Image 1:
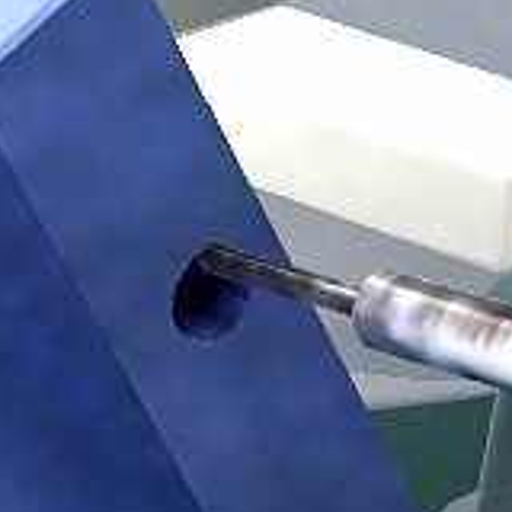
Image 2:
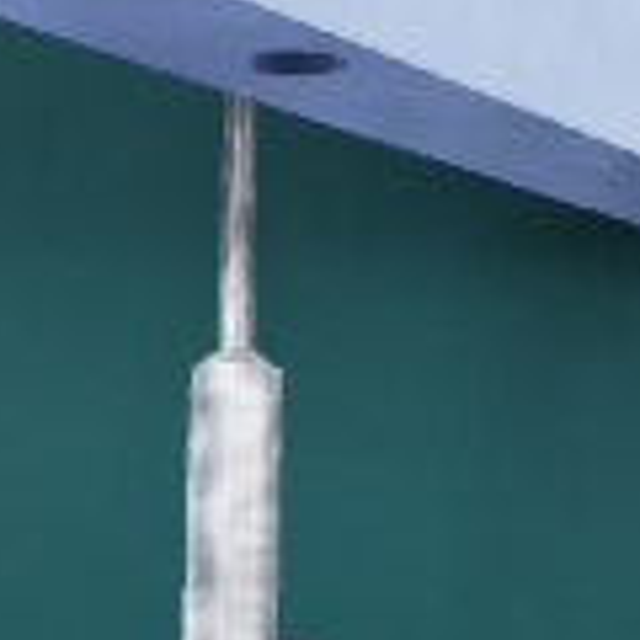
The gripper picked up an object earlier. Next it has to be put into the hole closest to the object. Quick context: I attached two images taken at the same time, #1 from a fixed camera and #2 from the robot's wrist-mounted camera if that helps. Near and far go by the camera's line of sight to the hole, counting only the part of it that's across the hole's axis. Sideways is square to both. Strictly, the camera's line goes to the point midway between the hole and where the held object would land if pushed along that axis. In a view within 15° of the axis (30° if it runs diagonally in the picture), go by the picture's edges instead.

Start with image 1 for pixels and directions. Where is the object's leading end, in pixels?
(208, 256)

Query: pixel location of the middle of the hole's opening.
(212, 294)

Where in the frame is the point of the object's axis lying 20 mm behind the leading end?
(393, 312)

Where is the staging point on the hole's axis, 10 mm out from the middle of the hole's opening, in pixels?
(301, 340)

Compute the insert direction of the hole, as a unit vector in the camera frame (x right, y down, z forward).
[-0.54, -0.32, 0.78]

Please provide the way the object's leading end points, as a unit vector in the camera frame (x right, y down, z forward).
[-0.54, -0.19, 0.82]

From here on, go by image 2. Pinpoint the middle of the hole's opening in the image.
(294, 63)

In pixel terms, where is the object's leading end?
(240, 92)

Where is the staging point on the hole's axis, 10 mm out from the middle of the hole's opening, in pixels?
(292, 204)

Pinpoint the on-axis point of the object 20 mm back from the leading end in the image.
(235, 386)

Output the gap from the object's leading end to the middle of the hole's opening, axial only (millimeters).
3.2

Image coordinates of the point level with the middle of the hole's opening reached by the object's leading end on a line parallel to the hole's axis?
(241, 46)

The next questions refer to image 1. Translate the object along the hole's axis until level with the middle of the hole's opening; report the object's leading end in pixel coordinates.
(180, 242)

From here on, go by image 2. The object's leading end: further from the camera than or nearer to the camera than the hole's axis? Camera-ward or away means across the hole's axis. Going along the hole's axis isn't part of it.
nearer

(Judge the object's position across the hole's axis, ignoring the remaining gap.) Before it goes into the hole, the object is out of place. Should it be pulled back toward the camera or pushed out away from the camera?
Pushed out

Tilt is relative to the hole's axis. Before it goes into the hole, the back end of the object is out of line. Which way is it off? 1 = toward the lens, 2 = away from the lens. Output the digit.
1

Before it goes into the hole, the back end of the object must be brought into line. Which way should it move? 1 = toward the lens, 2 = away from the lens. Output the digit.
2
